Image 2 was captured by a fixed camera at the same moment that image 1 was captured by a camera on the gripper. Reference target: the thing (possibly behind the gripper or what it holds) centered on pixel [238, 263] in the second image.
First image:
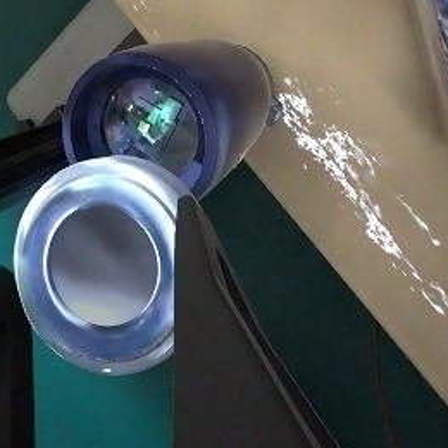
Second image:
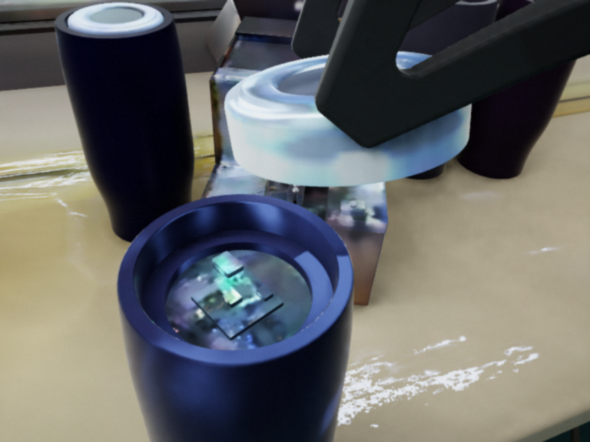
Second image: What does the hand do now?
Tilt the held part's back end 9.4° to the right and 10.3° nearer to the camera, pivoting on its leading end. Shift the held part 29 mm to the left and 6 mm nearer to the camera. Then push it straight in.
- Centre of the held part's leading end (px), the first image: (120, 251)
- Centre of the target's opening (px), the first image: (133, 138)
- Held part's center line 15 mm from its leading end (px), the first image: (101, 265)
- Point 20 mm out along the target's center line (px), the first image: (110, 150)
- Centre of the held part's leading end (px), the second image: (347, 135)
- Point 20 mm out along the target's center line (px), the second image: (236, 213)
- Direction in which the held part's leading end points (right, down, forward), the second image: [0.11, 0.86, 0.50]
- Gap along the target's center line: 43 mm
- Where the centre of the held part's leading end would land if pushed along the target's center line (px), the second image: (330, 253)
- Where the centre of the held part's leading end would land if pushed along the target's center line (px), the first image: (169, 201)
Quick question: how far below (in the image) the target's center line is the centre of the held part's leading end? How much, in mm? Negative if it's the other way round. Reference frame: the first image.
25
